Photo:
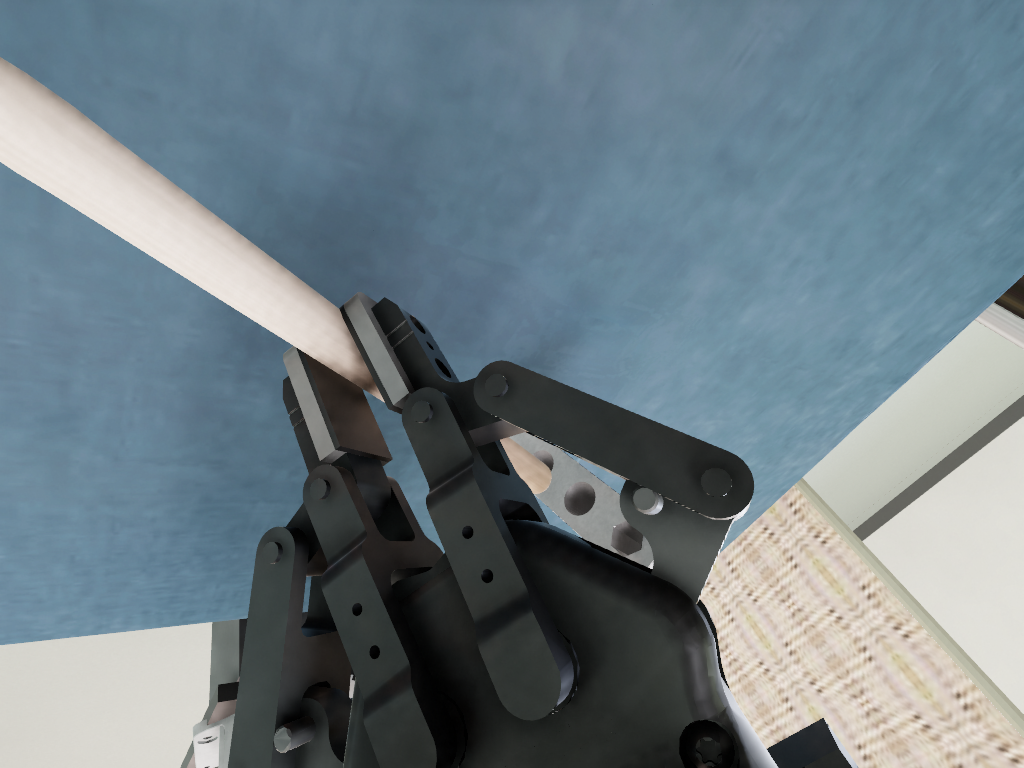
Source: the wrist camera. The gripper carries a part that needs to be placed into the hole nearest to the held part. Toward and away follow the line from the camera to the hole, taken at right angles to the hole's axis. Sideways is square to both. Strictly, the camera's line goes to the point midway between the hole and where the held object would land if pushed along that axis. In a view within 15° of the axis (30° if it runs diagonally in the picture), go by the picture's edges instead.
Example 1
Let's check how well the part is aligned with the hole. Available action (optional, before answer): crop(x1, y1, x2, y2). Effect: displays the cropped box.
crop(470, 430, 600, 560)
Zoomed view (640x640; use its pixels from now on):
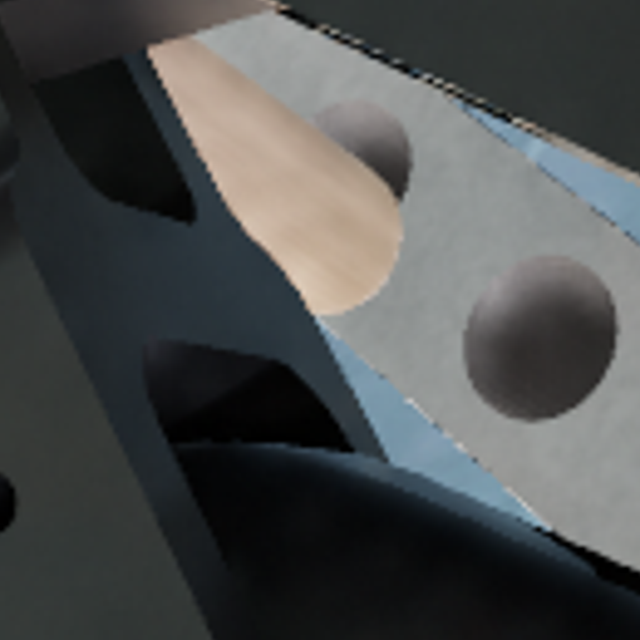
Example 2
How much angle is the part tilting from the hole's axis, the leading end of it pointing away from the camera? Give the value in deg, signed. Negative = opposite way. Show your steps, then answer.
Leading end at [340, 245]
20 mm back along its center line: [240, 176]
If it were straight, that would be at [228, 172]
The difference has a component of 12.0 px toward the camera
At about 8.94 px/mm, that's 12.0 / 8.94 = 1.3 mm
Its rear end leans asin(1.3 / 20) = 4° that way, so its leading end points away from the camera
Answer: 4
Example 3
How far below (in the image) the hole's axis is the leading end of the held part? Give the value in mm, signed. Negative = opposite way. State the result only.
3.2
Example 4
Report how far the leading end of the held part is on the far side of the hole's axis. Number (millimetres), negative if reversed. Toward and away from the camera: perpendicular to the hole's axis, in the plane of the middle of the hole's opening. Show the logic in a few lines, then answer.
Leading end at [340, 245], hole at [539, 337]
Gap along the axis ≈ 29.7 mm
Pushed straight in, it lands at [485, 339]
Its miss has a component of 44.7 px away from the camera
Scale that way ≈ 8.61 px/mm
Offset = 44.7 / 8.61 = 5.2 mm
Answer: 5.2
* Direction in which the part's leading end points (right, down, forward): [0.48, 0.44, 0.76]
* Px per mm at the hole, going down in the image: 10.0
